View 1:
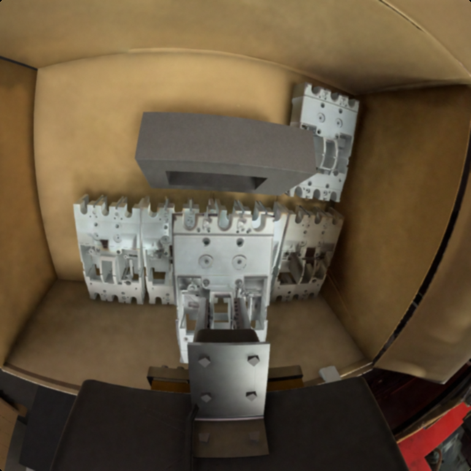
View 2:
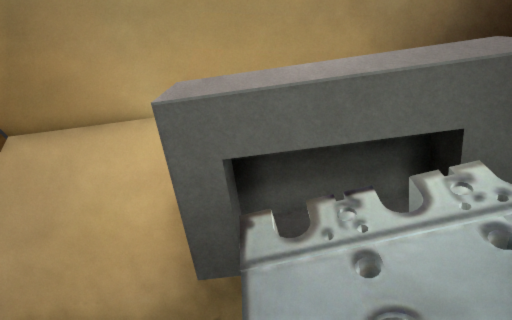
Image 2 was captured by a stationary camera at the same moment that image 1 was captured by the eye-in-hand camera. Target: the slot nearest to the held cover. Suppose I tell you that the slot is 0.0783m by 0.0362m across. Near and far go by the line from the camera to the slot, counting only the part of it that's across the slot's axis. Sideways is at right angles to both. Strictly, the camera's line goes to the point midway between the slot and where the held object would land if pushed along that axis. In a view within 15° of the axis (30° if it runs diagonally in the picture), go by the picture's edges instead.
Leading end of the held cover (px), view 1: [223, 213]
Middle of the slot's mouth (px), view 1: [215, 180]
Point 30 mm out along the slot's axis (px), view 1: [213, 216]
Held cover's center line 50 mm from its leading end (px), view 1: [221, 274]
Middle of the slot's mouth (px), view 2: [342, 193]
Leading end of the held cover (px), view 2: [392, 227]
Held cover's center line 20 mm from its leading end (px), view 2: [427, 294]
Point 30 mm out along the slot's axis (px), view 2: [369, 247]
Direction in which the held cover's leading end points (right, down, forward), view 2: [-0.05, -0.56, 0.83]
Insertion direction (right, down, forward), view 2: [0.00, -0.39, 0.92]
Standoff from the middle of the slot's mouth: 27.5 mm
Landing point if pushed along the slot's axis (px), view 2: [362, 181]
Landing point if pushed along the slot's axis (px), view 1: [224, 180]

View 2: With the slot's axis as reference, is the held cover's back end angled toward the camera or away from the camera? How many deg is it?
Away, 12°

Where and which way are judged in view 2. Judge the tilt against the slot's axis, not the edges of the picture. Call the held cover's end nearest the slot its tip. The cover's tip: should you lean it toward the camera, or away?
away

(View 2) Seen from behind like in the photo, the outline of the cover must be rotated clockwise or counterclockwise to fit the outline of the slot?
clockwise

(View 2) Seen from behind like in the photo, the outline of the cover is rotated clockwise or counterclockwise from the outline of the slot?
counterclockwise

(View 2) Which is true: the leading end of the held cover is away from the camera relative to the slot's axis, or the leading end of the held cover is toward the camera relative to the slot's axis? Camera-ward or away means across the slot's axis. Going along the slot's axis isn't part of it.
Toward

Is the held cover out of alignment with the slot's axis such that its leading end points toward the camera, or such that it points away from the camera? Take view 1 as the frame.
Toward

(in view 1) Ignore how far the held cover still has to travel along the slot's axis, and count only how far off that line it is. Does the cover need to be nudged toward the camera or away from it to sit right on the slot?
Away from it

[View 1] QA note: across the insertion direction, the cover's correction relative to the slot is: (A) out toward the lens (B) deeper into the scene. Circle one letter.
B

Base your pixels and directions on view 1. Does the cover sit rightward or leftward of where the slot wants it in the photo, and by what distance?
Rightward, 7.2 mm

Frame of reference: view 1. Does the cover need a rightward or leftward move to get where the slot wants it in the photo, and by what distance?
Leftward, 7.2 mm

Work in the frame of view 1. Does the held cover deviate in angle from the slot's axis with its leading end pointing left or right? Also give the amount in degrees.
0°
